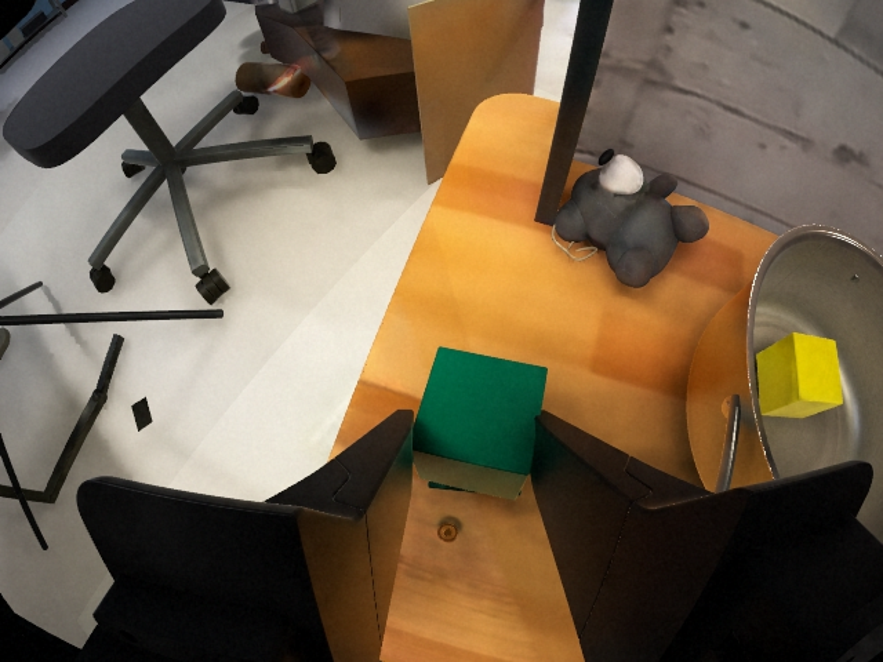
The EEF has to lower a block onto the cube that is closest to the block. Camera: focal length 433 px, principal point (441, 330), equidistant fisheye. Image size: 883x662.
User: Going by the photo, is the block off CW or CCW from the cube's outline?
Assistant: It's off 7.6° CW.
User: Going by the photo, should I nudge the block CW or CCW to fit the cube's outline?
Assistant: Nudge it 7.6° CCW.
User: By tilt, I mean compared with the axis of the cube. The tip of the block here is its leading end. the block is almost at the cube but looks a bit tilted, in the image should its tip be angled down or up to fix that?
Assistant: its tip should be angled up.
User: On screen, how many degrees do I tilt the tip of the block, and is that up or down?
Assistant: 12.8°, up
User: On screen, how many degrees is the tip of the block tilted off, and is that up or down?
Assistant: 12.8°, down
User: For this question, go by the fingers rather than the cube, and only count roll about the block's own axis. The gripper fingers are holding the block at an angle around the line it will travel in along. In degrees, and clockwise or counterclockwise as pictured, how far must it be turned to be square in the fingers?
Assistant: 14.8 degrees, counterclockwise
